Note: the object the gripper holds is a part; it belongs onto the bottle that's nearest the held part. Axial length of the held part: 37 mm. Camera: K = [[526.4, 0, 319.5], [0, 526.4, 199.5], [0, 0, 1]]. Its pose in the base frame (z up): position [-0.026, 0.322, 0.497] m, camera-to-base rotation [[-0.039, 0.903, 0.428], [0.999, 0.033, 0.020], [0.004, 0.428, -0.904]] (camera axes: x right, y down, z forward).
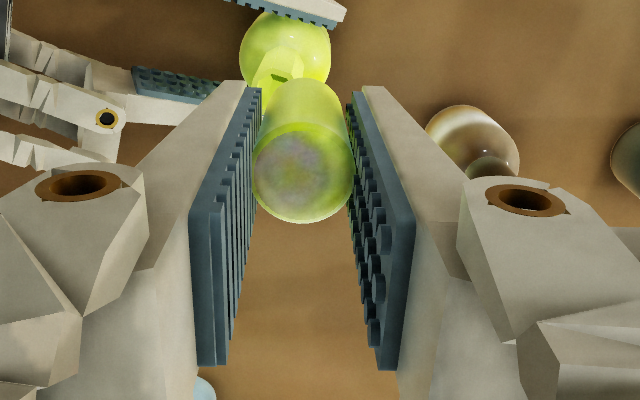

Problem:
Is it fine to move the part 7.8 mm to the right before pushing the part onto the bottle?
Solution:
Not yet. That move goes the wrong way. Shift the part 7.8 mm to the left. Then push it straight on.
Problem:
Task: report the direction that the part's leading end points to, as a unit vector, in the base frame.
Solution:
[0.01, -0.01, -1.00]
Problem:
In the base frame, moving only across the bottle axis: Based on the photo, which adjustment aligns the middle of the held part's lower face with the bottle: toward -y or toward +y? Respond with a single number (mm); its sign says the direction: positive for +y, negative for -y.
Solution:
-7.8
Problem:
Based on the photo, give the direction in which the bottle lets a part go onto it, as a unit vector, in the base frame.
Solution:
[0.00, 0.00, -1.00]
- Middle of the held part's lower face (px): [304, 114]
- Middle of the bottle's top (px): [274, 93]
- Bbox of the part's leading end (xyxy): [266, 76, 341, 150]
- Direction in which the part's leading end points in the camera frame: [-0.02, -0.42, 0.91]
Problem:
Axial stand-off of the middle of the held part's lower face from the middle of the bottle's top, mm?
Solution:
Unclear from nearly end-on: roughly 9 to 23 mm. A look from the side would help.
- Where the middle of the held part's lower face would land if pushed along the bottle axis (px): [305, 95]
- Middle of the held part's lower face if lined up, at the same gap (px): [268, 112]
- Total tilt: 1.1°
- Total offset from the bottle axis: 7.8 mm
